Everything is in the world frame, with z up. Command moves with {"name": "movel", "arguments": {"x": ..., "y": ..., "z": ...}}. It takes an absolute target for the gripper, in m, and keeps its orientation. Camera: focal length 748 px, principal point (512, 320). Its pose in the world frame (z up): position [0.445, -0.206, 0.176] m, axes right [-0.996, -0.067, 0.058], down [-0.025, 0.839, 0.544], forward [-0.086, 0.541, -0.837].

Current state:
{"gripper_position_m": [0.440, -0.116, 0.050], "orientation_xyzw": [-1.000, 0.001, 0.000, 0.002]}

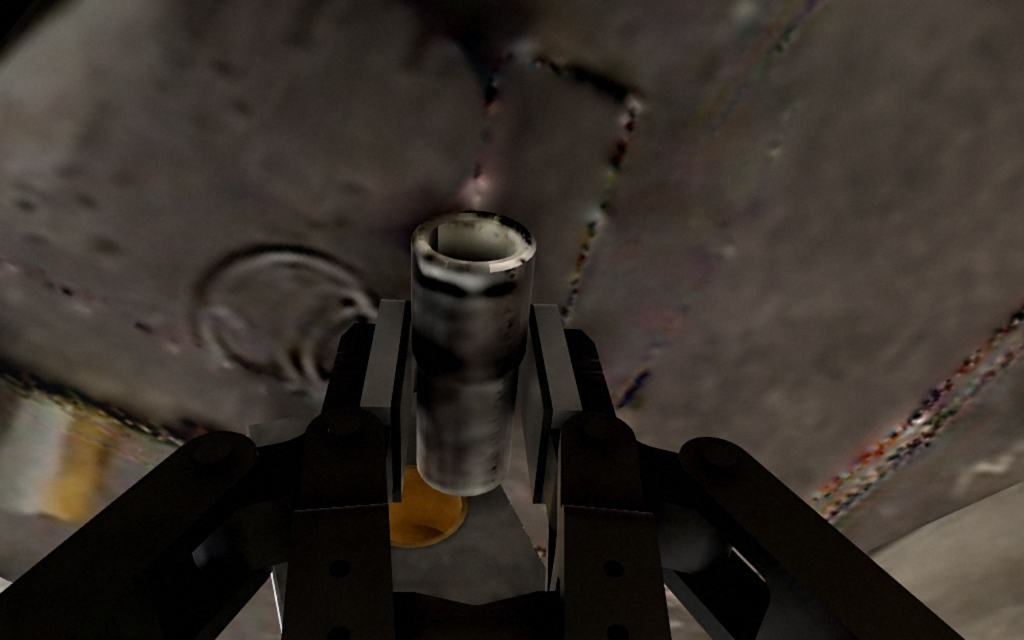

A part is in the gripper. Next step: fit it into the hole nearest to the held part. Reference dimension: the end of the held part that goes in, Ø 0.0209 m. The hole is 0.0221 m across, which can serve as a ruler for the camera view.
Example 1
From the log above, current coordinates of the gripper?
[0.440, -0.116, 0.050]
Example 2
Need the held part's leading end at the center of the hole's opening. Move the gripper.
{"name": "movel", "arguments": {"x": 0.451, "y": -0.108, "z": 0.055}}
